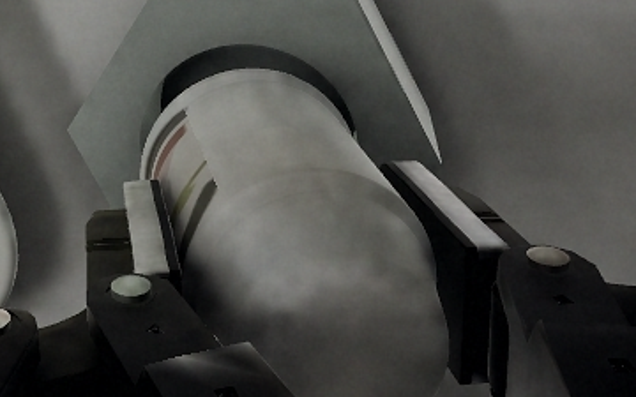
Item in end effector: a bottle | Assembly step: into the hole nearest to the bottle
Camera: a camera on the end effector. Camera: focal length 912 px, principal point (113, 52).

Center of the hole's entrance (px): (245, 148)
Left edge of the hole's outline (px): (142, 119)
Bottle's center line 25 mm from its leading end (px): (273, 221)
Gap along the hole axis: 7.5 mm
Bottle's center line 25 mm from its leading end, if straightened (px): (232, 226)
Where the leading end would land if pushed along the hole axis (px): (250, 156)

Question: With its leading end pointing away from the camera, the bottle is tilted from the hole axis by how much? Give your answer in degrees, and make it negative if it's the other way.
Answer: 6

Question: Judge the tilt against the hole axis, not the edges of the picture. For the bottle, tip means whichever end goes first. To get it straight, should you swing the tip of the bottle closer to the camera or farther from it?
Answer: closer

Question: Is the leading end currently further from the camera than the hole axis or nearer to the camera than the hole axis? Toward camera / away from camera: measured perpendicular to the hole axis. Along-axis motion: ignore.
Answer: Further

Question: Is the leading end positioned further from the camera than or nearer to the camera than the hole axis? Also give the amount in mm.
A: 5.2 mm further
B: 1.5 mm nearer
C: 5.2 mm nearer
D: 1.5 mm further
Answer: D

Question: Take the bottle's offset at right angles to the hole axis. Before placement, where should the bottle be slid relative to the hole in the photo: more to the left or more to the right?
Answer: It should be slid more to the left.

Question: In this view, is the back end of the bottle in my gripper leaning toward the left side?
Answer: No
